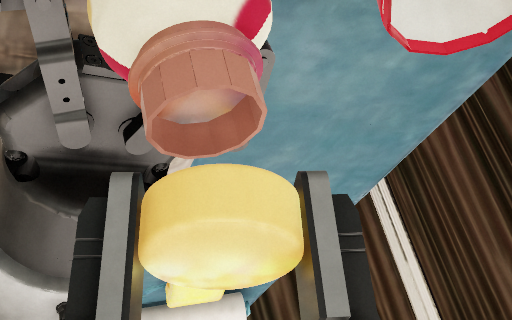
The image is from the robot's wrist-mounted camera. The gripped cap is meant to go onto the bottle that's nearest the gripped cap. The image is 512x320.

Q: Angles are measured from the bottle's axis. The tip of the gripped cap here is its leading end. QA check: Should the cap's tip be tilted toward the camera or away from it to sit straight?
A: The tip should be tilted 2° toward the camera.

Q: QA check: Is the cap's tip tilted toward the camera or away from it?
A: The tip is tilted 2° away from the camera.

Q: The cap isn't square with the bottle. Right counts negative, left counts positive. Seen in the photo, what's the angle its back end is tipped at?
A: 9°

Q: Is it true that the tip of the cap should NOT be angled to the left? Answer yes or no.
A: no

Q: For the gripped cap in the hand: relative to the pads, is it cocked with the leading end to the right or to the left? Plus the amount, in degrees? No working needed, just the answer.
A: 0°
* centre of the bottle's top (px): [207, 125]
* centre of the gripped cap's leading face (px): [222, 200]
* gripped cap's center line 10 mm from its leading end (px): [223, 236]
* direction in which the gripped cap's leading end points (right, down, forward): [-0.06, -0.84, 0.55]
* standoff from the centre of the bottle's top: 23.1 mm
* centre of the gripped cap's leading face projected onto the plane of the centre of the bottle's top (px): [206, 125]
